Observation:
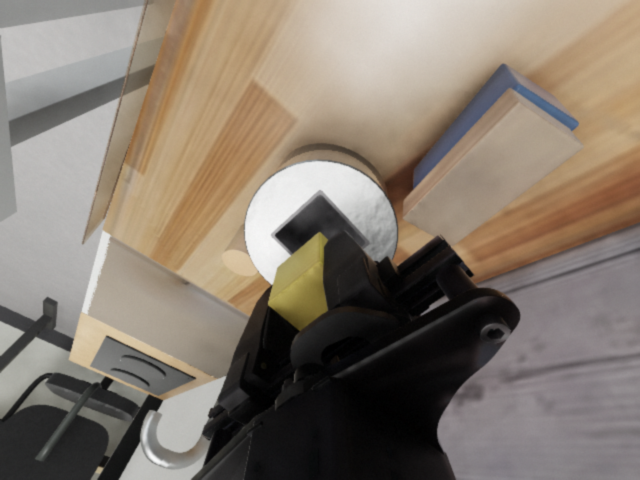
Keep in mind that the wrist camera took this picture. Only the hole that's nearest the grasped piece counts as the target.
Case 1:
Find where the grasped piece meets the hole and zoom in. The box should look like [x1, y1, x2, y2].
[190, 150, 420, 380]
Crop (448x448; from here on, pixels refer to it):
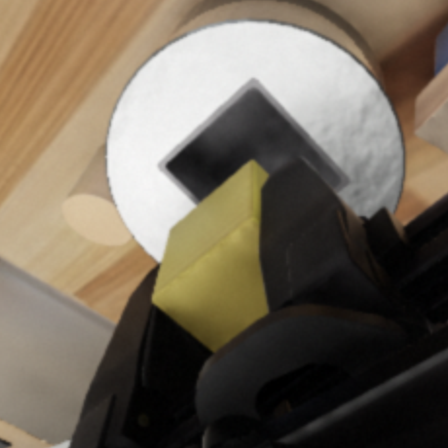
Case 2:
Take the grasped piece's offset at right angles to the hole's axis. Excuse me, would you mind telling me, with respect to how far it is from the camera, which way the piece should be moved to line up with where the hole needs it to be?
Nearer the camera
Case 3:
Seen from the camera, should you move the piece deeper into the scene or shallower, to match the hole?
Shallower
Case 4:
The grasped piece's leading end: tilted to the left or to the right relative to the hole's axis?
left
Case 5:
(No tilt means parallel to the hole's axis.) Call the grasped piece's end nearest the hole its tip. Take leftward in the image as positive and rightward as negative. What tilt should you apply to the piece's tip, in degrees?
-3°
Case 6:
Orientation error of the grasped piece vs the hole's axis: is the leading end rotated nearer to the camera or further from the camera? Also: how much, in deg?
nearer, 1°
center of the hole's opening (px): [253, 173]
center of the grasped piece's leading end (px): [251, 233]
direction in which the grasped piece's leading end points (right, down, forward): [0.00, -0.41, 0.91]
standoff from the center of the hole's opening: 6.7 mm
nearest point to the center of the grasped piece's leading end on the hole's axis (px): [251, 184]
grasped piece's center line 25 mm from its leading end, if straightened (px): [244, 293]
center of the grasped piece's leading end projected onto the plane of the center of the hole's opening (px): [253, 220]
